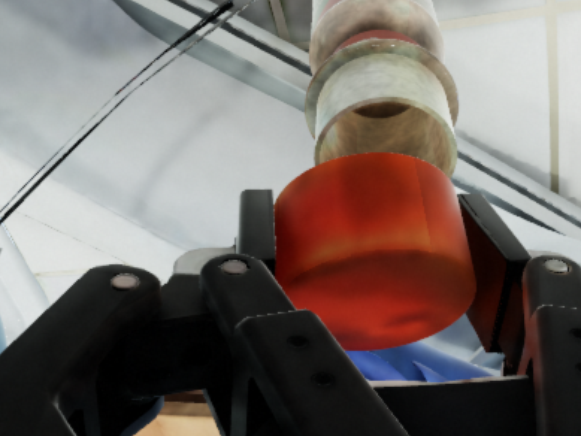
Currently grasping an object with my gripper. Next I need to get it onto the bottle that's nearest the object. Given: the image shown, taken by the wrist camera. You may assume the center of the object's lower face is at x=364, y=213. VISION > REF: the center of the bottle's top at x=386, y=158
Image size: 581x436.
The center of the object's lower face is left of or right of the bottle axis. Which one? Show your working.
Leading end at x=364, y=213, bottle at x=386, y=158
Gap along the axis ≈ 27.2 mm
Pushed straight on, it lands at x=362, y=145
Its miss has a component of 22.5 px left
Scale that way ≈ 3.84 px/mm
Offset = 22.5 / 3.84 = 5.9 mm
Answer: left
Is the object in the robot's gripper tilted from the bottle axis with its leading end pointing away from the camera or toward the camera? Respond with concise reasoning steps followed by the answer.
If it were straight, the object would be seen about 40° from end-on
It's seen about 54° from end-on
Its back end leans 54 - 40 = 14° away from the camera, so its leading end points toward the camera
Answer: toward
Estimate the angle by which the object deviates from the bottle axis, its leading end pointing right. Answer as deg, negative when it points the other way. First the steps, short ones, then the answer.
Leading end at x=364, y=213
20 mm back along its center line: x=374, y=288
If it were straight, that would be at x=366, y=276
The difference has a component of 7.6 px right
At about 4.76 px/mm, that's 7.6 / 4.76 = 1.6 mm
Its back end leans asin(1.6 / 20) = 5° that way, so its leading end points left
Answer: -5
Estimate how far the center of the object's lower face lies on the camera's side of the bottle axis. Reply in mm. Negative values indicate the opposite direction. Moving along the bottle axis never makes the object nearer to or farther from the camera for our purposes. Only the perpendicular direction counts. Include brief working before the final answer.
Leading end at x=364, y=213, bottle at x=386, y=158
Gap along the axis ≈ 27.2 mm
Pushed straight on, it lands at x=362, y=145
Its miss has a component of 14.5 px toward the camera
Scale that way ≈ 3.14 px/mm
Offset = 14.5 / 3.14 = 4.6 mm
Answer: 4.6
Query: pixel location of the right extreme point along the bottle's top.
x=458, y=154
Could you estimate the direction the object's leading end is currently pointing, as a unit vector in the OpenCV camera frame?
[0.01, -0.73, 0.68]
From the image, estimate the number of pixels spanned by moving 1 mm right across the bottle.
3.8
